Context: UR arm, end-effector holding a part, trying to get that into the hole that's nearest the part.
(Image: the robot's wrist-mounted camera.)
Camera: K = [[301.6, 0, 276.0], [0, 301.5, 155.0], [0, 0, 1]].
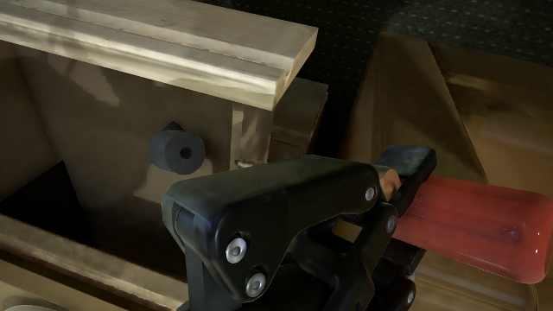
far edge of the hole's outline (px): (191, 154)

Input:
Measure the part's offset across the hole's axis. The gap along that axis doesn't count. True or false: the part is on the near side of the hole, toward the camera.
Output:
True

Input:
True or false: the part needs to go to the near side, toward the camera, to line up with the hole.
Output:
False
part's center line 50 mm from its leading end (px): (277, 172)
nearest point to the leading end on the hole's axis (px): (240, 162)

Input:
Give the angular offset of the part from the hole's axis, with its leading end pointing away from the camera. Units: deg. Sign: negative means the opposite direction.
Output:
0
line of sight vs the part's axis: 35°
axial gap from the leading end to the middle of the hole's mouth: 0.0961 m
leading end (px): (234, 161)
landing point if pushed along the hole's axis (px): (180, 152)
